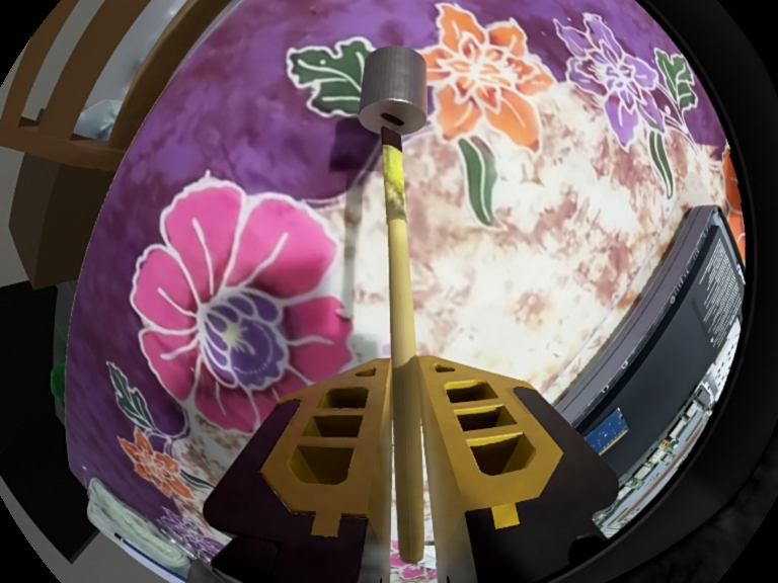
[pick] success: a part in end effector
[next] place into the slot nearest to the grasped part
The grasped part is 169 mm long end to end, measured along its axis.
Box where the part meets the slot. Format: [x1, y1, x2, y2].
[330, 100, 450, 220]
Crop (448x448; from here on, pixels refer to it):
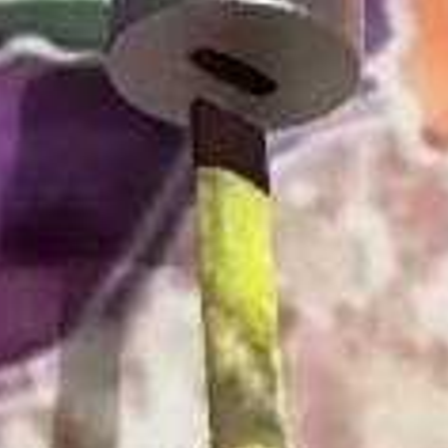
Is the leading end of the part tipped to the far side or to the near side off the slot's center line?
far side
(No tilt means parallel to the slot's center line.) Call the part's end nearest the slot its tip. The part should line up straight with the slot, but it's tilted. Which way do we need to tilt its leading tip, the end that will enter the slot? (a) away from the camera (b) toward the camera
b
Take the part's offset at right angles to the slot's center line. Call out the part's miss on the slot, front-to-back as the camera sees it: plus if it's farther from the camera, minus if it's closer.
+6 mm
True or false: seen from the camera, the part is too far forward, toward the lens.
False
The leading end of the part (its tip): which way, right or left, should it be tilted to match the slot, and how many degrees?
Right, 5°
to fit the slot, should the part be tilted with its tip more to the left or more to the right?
right
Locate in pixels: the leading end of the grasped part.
(226, 113)
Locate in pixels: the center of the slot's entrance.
(233, 72)
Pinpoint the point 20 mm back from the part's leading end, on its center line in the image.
(236, 266)
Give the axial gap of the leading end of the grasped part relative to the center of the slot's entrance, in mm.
2
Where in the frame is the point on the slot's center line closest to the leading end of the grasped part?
(232, 85)
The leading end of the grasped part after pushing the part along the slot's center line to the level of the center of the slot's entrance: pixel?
(227, 101)
